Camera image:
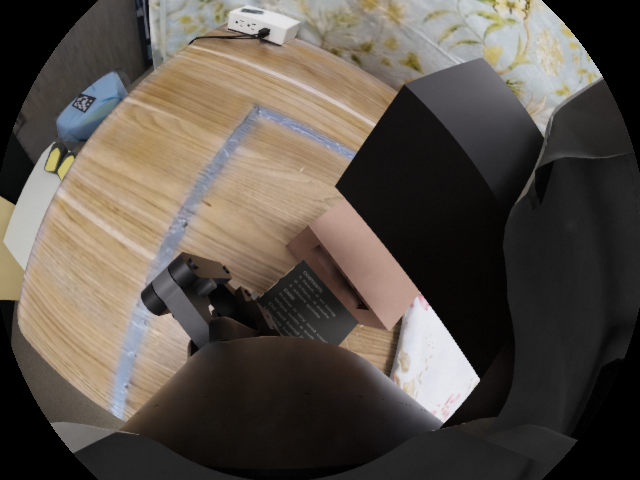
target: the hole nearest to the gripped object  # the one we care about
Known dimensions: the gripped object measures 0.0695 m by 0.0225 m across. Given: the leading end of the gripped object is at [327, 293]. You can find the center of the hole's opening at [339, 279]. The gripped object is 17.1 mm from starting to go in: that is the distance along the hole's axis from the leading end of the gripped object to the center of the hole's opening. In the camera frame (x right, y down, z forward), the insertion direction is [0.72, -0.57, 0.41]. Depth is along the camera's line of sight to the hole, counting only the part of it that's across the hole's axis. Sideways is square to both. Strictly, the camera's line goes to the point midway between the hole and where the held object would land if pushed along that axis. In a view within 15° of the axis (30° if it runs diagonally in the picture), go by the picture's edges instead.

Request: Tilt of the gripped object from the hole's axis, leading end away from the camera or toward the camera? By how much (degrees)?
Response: Away, 3°
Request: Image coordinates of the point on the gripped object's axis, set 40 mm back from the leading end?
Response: [293, 326]
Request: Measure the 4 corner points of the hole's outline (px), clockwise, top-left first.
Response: [310, 249], [319, 244], [369, 310], [355, 308]
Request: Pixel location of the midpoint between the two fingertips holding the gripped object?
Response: [279, 337]
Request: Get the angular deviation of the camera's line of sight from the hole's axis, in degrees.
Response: 69°
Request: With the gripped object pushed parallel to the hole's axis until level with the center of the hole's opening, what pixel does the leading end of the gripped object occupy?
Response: [341, 280]
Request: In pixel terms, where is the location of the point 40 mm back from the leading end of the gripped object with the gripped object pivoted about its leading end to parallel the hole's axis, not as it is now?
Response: [291, 325]
